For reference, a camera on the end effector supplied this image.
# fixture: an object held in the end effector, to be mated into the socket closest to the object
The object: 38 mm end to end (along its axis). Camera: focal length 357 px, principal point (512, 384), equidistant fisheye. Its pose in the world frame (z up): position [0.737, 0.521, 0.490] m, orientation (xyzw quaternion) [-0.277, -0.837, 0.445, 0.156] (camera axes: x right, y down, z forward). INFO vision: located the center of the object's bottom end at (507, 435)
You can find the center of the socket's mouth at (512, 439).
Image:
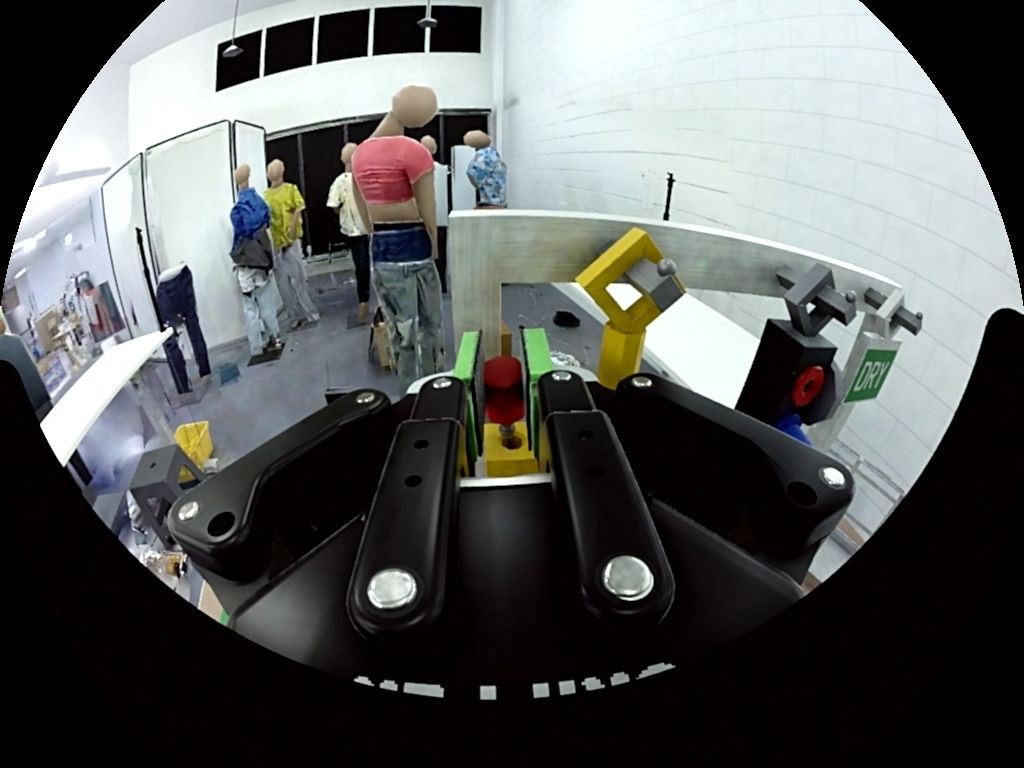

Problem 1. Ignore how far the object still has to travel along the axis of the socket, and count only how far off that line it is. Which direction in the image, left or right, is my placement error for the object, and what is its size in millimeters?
Left, 1.9 mm
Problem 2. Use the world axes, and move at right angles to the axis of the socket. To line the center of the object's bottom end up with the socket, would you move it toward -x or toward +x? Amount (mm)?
-x, 1.8 mm
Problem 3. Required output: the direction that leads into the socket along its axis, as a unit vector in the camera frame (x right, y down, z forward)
[-0.02, 0.83, 0.55]
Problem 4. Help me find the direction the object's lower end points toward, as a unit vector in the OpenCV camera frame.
[0.05, 0.71, 0.71]
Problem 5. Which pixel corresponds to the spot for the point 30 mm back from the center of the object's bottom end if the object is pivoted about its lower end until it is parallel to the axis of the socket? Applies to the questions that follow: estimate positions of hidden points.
(508, 376)
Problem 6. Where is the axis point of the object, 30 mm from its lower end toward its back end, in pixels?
(503, 386)
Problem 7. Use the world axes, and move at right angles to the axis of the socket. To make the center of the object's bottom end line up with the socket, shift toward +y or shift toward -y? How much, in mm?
+y, 0.9 mm
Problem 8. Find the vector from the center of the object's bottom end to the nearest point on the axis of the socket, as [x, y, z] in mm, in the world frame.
[-1.8, 0.9, 0.0]
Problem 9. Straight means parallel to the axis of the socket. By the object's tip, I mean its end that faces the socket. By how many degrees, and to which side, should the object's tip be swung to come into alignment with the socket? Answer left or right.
3 degrees, left
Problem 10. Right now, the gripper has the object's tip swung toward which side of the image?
Right
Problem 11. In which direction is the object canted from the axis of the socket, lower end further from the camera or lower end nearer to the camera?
Further
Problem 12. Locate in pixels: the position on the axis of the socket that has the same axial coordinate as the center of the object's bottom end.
(512, 435)
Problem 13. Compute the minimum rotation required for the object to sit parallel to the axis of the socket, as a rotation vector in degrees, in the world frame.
[7, -10, 0]
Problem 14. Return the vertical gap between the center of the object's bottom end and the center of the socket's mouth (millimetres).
2.8 mm
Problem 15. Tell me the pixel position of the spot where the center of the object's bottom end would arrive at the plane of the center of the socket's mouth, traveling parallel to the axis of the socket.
(507, 440)
